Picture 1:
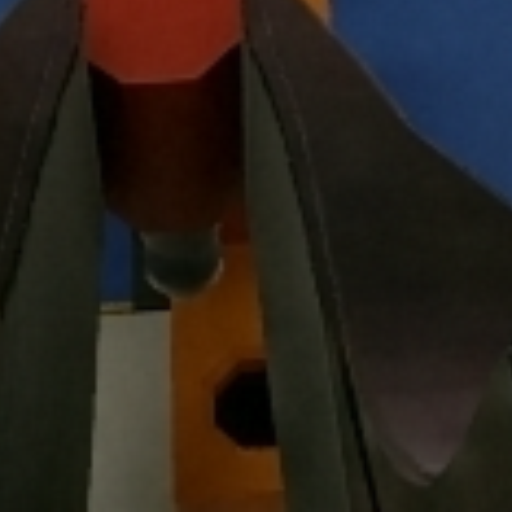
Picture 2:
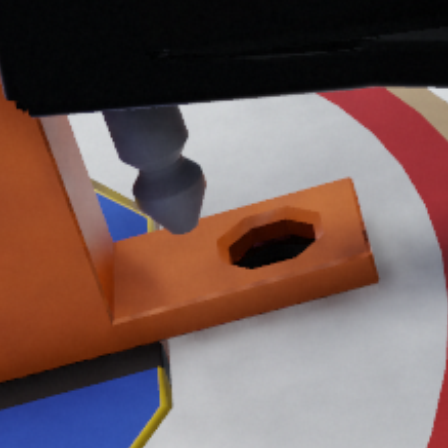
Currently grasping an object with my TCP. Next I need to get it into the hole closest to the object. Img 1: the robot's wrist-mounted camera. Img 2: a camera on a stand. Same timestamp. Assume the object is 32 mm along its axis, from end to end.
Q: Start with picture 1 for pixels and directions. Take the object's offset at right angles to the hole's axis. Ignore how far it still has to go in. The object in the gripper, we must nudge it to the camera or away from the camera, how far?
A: To the camera, 6.2 mm.
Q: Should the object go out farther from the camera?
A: No
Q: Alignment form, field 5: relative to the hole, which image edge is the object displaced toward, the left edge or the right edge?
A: Left edge
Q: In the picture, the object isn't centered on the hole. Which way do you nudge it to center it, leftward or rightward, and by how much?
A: Rightward, 5.0 mm
